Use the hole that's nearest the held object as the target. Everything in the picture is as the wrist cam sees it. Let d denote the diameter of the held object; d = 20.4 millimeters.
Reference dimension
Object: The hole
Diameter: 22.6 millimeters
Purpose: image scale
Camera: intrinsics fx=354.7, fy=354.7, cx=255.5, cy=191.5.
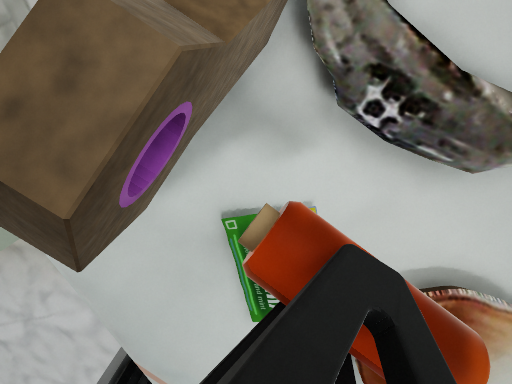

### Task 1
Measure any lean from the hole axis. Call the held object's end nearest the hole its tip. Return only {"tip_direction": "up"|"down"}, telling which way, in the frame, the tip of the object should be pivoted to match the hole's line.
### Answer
{"tip_direction": "down"}
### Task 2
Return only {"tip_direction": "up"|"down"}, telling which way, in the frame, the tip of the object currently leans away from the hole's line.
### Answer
{"tip_direction": "up"}
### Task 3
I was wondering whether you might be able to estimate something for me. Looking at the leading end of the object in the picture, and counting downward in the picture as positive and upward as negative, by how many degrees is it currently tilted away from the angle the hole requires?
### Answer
-4.4°
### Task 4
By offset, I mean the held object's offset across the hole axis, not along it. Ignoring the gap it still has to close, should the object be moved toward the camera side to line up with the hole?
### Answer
No
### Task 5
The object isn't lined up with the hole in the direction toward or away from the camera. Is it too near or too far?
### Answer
Too near
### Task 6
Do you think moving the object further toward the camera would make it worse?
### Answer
Yes
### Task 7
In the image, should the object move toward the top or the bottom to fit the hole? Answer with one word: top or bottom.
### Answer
top
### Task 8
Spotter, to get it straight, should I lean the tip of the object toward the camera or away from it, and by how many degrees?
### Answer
Toward the camera, 4.9°
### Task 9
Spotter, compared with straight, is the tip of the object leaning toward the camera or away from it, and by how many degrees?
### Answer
Away from the camera, 4.9°
